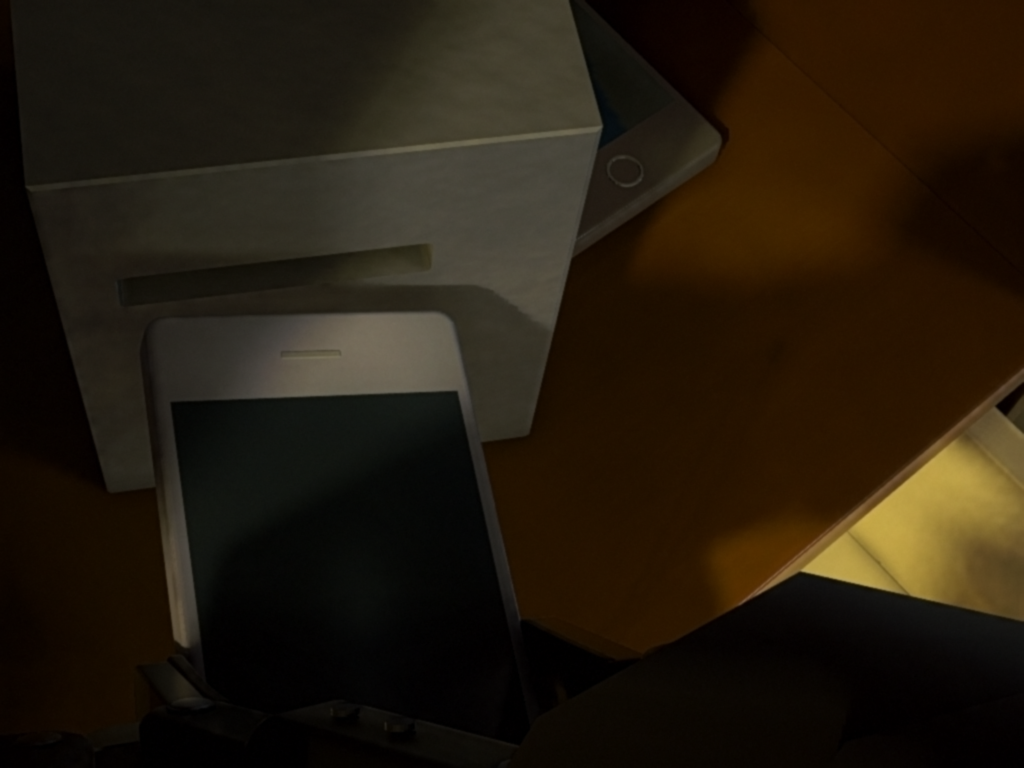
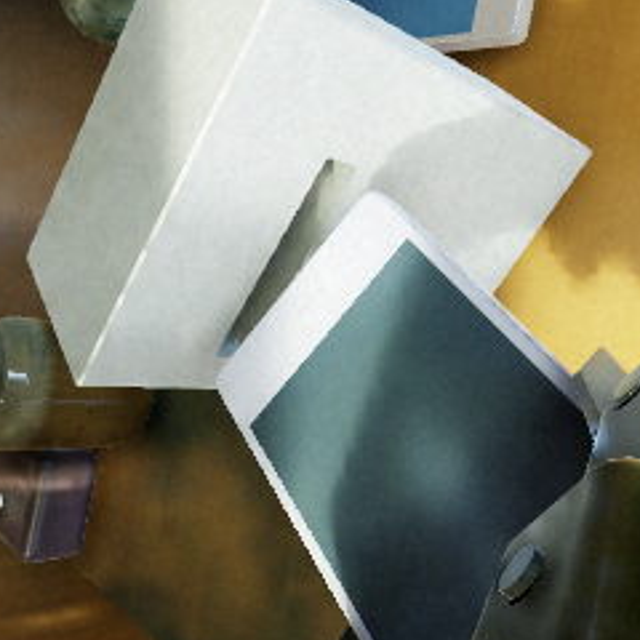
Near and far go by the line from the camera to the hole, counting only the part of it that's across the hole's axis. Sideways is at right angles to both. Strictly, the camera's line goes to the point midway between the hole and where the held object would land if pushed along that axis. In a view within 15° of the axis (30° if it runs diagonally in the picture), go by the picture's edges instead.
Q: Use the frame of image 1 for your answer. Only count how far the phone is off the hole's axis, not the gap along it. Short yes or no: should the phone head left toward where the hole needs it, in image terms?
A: Yes
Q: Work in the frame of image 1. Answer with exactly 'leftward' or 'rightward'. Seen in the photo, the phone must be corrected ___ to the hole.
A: leftward
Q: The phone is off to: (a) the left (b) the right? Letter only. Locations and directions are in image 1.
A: b
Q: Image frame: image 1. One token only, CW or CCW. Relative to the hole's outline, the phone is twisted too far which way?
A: CW
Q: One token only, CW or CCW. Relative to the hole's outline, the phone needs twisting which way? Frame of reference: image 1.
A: CCW
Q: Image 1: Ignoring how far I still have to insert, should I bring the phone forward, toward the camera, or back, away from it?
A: I should bring it back.
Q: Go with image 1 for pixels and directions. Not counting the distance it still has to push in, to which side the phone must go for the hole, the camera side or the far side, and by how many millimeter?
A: To the far side, 4 mm.
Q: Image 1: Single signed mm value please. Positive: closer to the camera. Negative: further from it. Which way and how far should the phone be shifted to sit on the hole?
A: -4
